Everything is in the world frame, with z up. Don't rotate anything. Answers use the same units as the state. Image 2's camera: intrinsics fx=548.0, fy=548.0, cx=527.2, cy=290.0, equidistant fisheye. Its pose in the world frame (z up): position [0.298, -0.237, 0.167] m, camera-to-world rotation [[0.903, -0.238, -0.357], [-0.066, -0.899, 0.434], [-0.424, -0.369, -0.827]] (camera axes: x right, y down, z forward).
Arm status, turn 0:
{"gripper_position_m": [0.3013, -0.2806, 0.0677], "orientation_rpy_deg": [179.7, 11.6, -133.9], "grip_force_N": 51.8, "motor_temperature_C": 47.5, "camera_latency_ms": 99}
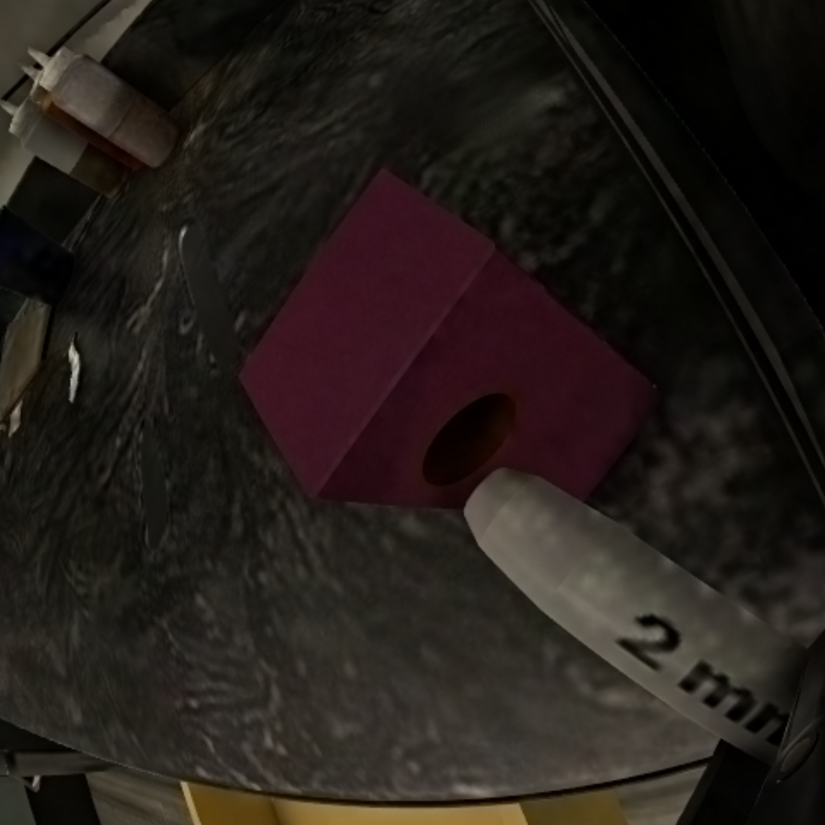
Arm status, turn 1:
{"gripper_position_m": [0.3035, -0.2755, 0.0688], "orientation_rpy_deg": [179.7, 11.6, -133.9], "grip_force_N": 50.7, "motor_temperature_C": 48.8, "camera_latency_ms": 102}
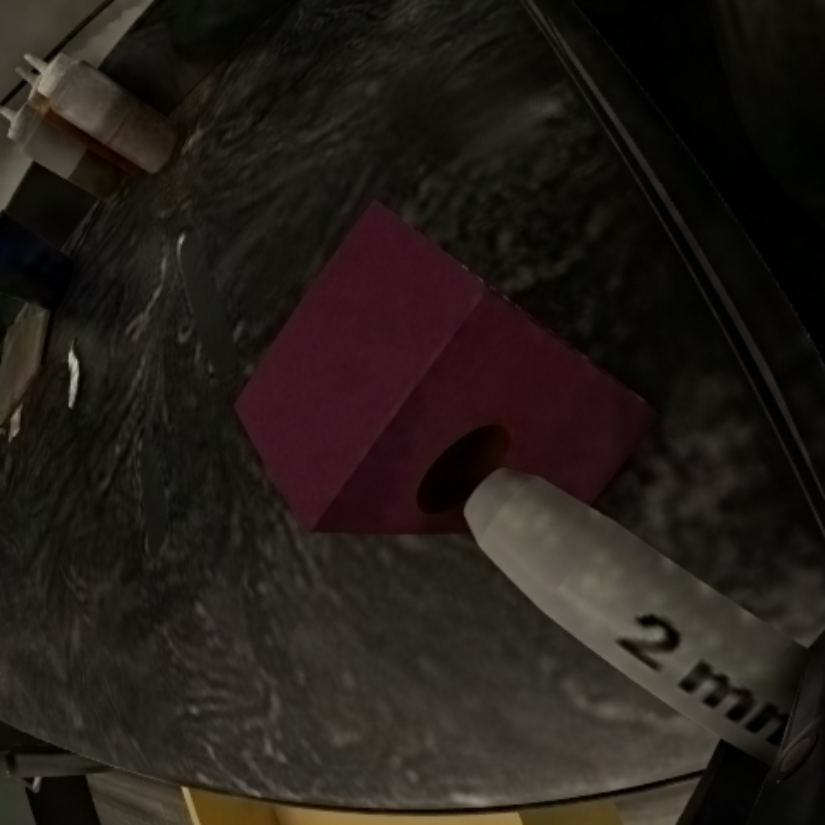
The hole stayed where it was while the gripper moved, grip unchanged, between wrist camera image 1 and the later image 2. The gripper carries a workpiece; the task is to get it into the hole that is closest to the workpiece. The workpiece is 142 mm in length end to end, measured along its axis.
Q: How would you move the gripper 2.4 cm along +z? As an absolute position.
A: [0.3035, -0.2755, 0.0928]
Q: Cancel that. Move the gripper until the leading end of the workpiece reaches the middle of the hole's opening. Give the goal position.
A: [0.2981, -0.2712, 0.0655]
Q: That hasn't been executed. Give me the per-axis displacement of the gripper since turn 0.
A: [0.0022, 0.0051, 0.0011]
